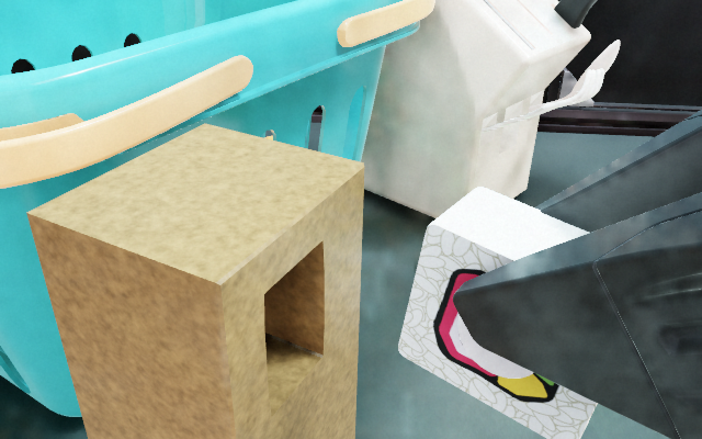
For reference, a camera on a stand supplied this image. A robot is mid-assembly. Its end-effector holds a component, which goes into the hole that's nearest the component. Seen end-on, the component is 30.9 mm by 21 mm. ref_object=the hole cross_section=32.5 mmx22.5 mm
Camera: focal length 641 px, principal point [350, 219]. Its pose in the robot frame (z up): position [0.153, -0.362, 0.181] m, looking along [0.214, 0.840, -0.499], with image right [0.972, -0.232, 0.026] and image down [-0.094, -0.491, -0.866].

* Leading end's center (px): [435, 268]
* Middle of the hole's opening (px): [297, 328]
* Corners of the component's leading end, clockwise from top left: [427, 220], [475, 182], [441, 305], [395, 352]
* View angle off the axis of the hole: 65°
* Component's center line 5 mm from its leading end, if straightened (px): [459, 275]
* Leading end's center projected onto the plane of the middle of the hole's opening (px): [324, 234]
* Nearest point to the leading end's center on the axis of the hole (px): [405, 370]

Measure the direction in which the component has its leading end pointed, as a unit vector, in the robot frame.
[-0.67, 0.74, 0.11]

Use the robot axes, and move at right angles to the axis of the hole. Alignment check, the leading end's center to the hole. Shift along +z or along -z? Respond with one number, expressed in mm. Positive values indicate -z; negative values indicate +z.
17

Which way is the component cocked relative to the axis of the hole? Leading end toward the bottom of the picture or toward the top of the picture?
Up

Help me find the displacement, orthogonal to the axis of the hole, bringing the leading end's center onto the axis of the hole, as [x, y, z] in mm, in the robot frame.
[-7.5, -8.4, -17.5]

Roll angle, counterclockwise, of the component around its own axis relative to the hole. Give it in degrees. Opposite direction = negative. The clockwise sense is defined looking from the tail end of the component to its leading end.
-3

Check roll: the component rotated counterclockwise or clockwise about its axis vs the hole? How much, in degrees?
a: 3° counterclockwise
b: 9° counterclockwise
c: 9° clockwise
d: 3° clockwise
d
